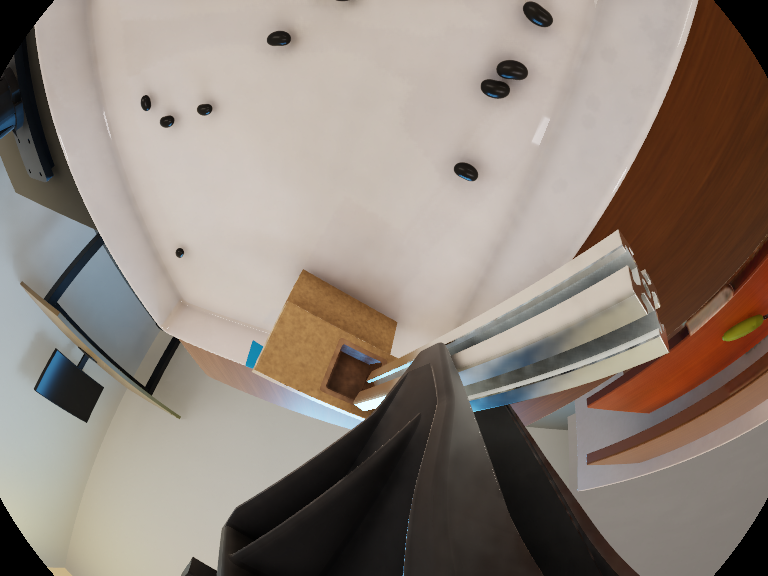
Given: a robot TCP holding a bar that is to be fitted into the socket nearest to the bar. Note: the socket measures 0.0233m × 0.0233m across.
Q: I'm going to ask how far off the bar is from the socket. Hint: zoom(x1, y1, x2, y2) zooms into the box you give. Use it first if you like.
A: zoom(290, 320, 450, 480)
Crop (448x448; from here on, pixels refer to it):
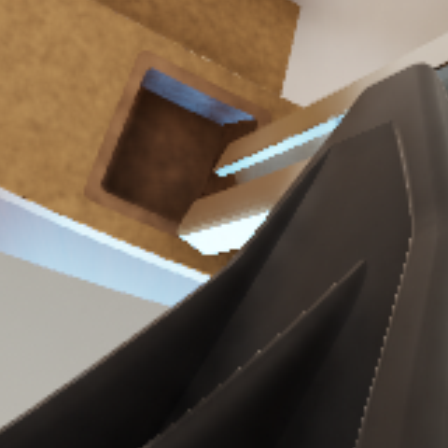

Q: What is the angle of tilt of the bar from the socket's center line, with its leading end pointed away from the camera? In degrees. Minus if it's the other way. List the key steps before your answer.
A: If it were straight, the bar would be seen about 27° from end-on
It's seen about 27° from end-on
Its back end leans 27 - 27 = 0°
=> 0

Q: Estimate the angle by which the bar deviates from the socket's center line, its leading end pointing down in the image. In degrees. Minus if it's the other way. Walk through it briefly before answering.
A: Leading end at x=249, y=217
10 mm back along its center line: x=276, y=210
If it were straight, that would be at x=277, y=217
The difference has a component of 7.8 px up in the image
At about 6.05 px/mm, that's 7.8 / 6.05 = 1.3 mm
Its back end leans asin(1.3 / 10) = 7° that way, so its leading end points down in the image
=> +7

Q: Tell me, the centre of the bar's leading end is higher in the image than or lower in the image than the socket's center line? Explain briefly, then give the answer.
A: Leading end at x=249, y=217, socket at x=182, y=153
Gap along the axis ≈ 3.7 mm
Pushed straight in, it lands at x=239, y=217
Its miss has a component of 67.7 px down in the image
Scale that way ≈ 5.66 px/mm
Offset = 67.7 / 5.66 = 12.0 mm
=> lower

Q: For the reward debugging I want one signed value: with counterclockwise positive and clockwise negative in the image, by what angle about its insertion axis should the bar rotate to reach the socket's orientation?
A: 13°

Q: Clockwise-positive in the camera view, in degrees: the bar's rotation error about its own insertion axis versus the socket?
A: 13°

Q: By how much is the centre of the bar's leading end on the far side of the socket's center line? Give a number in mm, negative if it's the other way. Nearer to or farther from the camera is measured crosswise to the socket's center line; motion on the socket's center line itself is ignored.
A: +10.0

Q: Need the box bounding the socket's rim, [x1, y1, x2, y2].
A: [98, 65, 259, 239]

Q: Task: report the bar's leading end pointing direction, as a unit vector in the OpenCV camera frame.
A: [-0.45, 0.43, 0.78]
